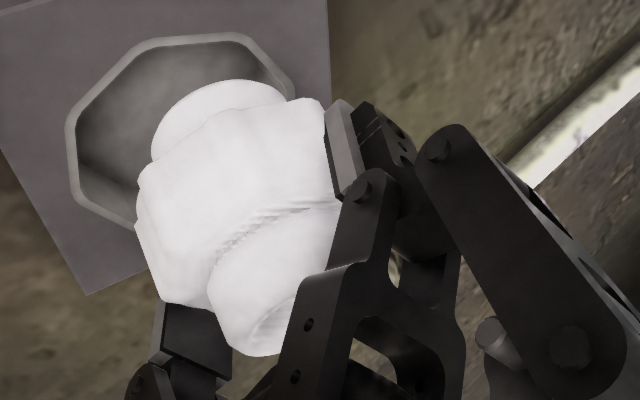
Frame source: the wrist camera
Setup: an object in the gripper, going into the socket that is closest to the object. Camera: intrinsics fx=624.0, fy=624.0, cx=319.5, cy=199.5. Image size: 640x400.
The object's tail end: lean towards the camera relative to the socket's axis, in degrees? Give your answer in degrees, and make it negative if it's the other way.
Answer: -10
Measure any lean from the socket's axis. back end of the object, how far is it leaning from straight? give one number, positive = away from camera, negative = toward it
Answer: +10°
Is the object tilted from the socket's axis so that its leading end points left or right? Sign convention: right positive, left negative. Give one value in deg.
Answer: +7
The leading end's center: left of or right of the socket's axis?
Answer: right
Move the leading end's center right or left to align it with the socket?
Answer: left
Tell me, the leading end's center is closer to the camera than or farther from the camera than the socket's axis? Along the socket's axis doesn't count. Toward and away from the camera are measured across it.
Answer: closer
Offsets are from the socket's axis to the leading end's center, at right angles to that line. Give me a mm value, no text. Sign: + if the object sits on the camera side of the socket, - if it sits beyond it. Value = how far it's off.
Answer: 3.0
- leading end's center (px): [219, 128]
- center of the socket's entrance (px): [188, 141]
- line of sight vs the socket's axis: 41°
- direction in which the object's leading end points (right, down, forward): [-0.43, -0.77, 0.47]
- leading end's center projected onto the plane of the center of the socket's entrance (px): [211, 117]
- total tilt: 12°
